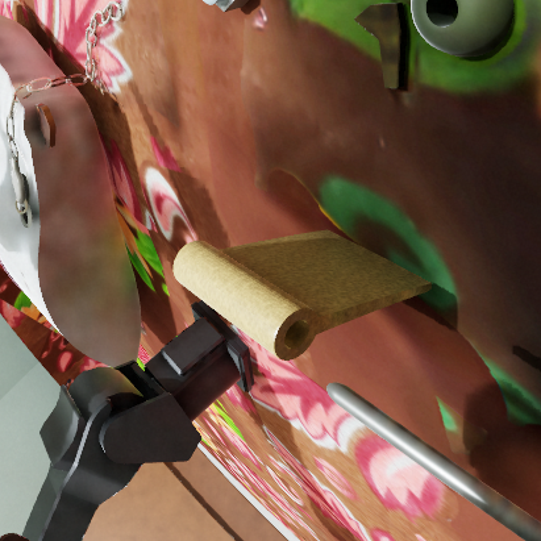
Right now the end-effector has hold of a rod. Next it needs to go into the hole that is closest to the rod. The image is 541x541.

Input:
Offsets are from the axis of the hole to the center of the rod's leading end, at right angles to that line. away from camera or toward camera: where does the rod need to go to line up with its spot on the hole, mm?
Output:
away from camera, 6.6 mm

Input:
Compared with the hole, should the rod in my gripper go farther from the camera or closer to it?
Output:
It should go farther from the camera.

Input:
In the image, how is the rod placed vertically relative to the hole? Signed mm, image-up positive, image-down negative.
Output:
-5.4 mm

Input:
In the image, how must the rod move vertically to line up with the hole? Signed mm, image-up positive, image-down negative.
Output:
+5.4 mm
